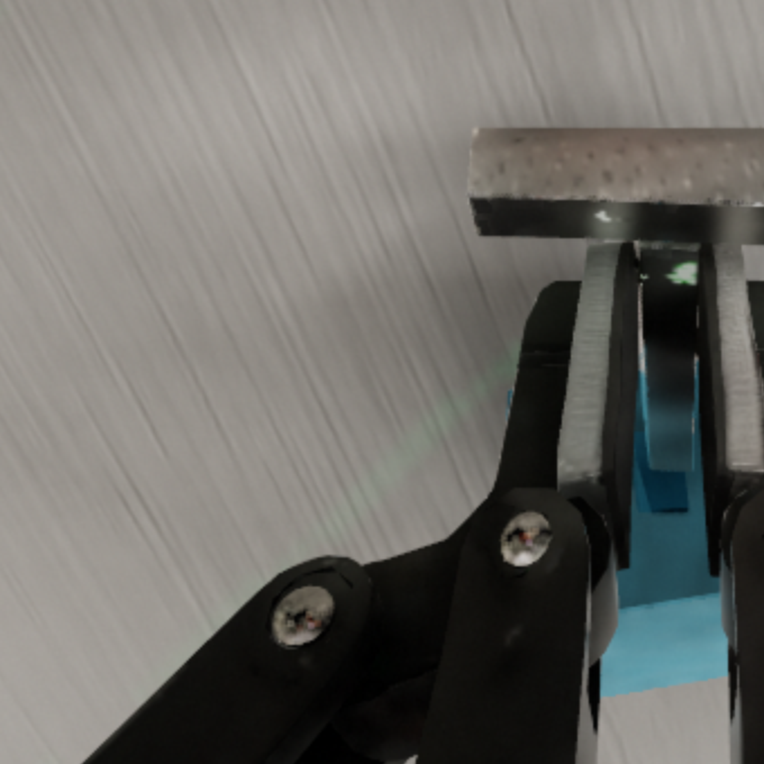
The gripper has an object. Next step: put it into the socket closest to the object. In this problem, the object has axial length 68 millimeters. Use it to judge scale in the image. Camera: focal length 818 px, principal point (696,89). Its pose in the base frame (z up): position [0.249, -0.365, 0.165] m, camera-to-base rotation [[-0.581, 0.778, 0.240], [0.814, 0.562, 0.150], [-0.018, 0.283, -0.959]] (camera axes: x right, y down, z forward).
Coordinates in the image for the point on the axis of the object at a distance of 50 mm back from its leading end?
(663,252)
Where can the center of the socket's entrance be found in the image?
(657,471)
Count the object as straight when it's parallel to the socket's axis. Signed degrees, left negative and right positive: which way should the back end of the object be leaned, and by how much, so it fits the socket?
-6°
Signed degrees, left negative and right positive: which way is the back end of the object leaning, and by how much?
+6°
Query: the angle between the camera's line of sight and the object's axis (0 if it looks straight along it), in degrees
29 degrees
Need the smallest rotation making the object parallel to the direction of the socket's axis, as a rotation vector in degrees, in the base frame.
[0, 4, 5]
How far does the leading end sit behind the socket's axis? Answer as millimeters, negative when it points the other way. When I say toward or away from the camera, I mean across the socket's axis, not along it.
2
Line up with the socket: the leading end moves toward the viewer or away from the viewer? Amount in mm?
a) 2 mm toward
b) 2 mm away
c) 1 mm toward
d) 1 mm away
a
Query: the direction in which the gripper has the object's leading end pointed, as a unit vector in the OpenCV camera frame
[-0.01, 0.78, 0.62]
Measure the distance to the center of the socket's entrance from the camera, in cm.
16.5 cm
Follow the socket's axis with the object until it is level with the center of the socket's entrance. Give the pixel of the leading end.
(671,454)
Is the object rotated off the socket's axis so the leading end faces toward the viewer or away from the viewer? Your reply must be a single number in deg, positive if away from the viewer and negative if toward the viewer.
-1
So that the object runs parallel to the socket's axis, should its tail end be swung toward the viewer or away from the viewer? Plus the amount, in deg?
Toward, 1 degree
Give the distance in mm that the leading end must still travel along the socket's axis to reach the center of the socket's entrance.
7 mm
